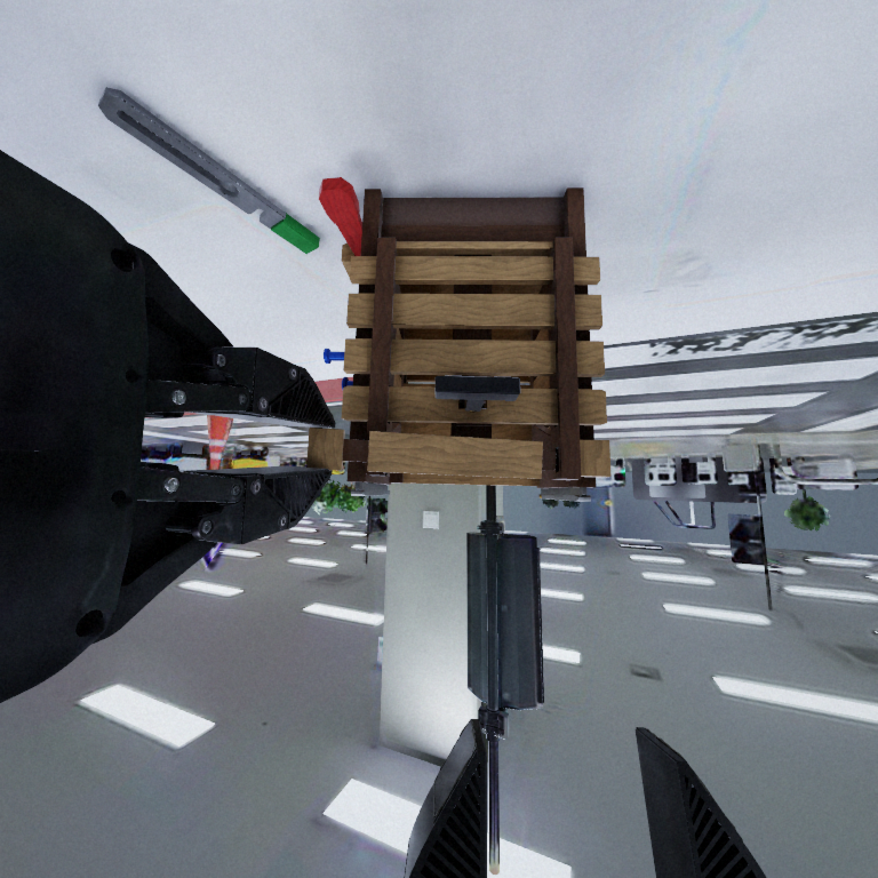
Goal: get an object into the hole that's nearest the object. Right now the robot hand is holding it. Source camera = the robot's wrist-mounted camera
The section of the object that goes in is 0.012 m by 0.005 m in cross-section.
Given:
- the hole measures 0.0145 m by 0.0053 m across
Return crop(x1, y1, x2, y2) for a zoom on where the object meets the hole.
crop(470, 390, 590, 510)
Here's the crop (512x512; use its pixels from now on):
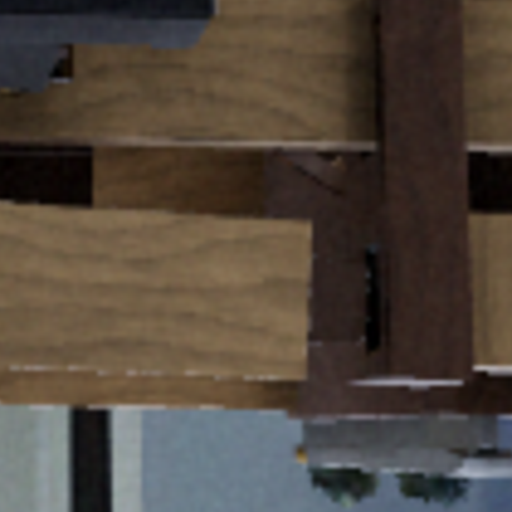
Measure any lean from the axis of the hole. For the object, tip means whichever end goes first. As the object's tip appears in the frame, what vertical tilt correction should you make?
Tip tilted up
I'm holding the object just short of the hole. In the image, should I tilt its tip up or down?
Up
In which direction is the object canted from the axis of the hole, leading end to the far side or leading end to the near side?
far side
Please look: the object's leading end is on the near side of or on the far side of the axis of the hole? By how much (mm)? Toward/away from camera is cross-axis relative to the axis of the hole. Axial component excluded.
Can't tell exactly from this view: probably between 8.0 mm to the near side and 3.0 mm to the far side. I'd look again from closer, or from another side.
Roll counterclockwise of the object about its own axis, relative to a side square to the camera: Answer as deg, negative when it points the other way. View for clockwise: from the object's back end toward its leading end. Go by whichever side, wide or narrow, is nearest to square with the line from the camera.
-0.4
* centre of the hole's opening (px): (371, 299)
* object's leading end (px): (362, 302)
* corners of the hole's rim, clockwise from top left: (364, 251), (376, 246), (378, 348), (366, 350)
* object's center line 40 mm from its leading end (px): (93, 289)
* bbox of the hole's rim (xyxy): [364, 246, 378, 350]
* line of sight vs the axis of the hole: 73.6°
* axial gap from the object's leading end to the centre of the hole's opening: 2.1 mm
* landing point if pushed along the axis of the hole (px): (376, 303)
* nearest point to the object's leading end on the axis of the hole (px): (357, 298)
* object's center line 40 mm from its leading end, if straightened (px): (80, 297)
